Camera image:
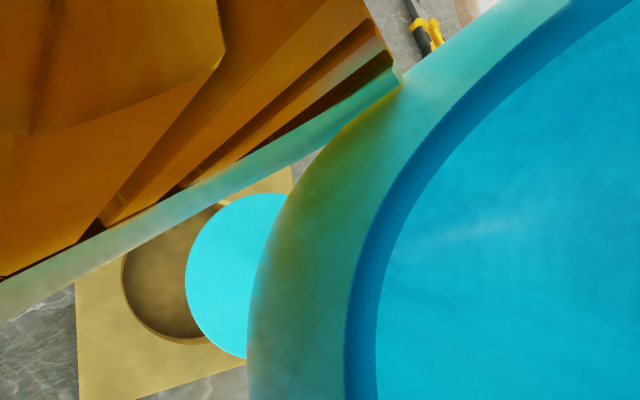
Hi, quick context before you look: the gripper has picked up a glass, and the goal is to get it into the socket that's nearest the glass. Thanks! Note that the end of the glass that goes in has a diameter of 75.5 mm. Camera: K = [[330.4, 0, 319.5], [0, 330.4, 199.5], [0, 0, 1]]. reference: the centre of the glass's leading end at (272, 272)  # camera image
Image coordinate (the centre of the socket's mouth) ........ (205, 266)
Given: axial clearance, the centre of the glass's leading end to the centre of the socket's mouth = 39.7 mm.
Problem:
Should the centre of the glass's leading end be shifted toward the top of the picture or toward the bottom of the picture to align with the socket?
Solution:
Up

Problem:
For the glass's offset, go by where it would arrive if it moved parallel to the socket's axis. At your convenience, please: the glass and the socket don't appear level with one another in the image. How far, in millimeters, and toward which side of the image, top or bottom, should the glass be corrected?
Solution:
Toward the top, 5.0 mm

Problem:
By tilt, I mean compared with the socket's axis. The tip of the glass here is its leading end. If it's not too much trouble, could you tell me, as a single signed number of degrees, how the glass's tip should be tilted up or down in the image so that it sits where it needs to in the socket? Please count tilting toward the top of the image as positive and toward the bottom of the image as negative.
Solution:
-7°

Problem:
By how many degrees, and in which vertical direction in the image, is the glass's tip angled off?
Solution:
7° up

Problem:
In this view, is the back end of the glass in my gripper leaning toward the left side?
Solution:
Yes

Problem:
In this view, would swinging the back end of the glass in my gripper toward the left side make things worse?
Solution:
Yes

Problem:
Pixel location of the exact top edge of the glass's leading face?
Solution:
(278, 193)

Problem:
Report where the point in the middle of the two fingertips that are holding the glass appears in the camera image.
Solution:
(479, 286)

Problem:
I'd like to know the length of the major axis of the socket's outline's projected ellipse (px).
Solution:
156 px

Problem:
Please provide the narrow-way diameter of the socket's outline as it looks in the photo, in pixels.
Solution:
145 px

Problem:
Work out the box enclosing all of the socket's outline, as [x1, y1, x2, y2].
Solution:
[120, 196, 273, 344]

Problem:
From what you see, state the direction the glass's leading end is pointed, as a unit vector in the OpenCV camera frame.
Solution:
[-0.43, 0.12, 0.89]

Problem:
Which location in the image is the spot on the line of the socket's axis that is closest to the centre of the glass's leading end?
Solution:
(220, 259)

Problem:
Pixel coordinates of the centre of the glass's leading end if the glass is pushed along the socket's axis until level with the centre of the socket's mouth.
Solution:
(248, 276)
